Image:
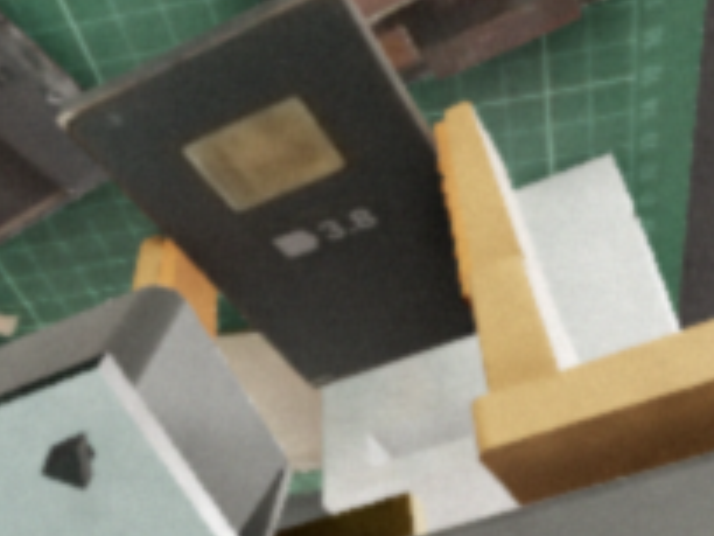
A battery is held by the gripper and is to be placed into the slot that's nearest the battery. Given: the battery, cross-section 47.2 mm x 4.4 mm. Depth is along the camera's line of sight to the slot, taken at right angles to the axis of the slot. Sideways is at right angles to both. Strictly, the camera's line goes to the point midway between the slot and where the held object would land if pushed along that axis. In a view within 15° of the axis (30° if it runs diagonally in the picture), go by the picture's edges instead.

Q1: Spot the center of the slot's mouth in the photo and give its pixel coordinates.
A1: [475, 416]
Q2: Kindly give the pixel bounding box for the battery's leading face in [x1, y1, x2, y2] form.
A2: [312, 299, 535, 391]
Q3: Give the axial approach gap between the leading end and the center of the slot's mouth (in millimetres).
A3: 30.8 mm
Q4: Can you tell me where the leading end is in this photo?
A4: [418, 347]
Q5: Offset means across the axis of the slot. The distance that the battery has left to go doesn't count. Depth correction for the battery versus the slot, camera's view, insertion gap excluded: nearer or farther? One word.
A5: farther
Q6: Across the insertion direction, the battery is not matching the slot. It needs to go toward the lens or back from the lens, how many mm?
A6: Back from the lens, 2.5 mm.
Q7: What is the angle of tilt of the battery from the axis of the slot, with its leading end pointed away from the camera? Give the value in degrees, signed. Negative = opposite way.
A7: -0.4
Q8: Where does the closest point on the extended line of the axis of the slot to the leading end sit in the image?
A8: [416, 337]
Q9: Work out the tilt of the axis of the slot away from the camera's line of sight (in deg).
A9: 37.7°
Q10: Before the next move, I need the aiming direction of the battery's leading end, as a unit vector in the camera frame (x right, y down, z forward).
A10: [0.46, 0.60, 0.66]
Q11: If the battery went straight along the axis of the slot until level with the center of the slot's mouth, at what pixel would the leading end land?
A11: [478, 425]
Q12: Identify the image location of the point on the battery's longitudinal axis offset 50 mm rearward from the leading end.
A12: [283, 173]
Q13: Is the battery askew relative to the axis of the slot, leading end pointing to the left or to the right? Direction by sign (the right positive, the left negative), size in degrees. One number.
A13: 0.4
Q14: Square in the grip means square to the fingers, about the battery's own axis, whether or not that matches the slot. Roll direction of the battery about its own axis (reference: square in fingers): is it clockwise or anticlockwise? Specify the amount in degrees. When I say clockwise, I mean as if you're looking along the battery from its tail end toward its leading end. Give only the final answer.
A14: Clockwise, 1.3°
